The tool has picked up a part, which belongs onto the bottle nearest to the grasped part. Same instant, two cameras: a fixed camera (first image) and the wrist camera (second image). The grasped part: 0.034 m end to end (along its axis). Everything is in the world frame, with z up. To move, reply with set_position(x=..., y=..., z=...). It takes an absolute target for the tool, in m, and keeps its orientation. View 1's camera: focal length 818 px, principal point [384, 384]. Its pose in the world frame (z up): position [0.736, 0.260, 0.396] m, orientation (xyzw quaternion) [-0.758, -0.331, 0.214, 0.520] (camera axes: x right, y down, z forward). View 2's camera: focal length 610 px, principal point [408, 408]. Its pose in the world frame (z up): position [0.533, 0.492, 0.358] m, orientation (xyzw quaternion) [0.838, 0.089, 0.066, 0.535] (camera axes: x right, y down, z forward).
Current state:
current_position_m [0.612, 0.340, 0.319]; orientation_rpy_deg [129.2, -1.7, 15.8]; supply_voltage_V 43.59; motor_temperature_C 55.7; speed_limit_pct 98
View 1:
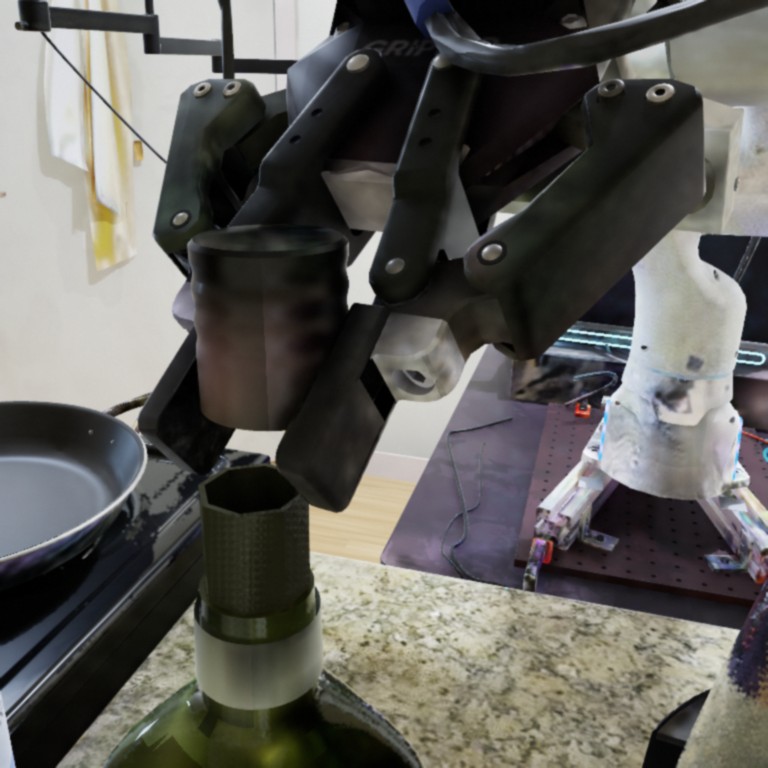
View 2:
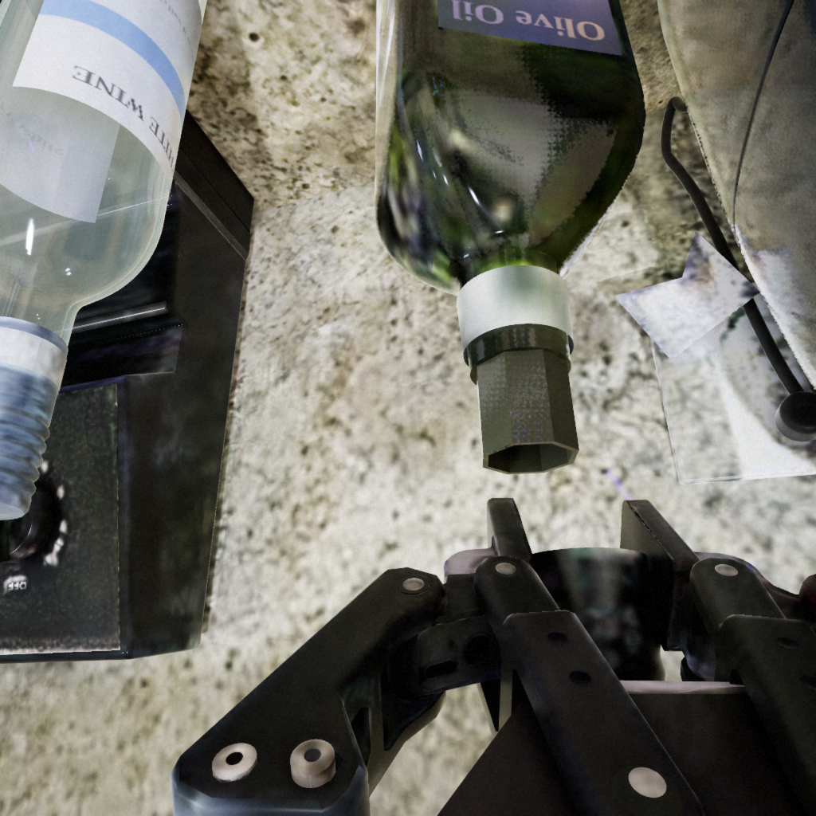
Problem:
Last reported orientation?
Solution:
[129.2, -1.7, 15.8]
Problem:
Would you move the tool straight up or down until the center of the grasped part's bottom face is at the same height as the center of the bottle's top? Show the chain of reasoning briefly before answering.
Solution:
Now at [0.612, 0.340, 0.319]
Move by [0.000, 0.000, -0.025]
x: 0.612 + 0.000 = 0.612
y: 0.340 + 0.000 = 0.340
z: 0.319 - 0.025 = 0.294
So: set_position(x=0.612, y=0.340, z=0.294)
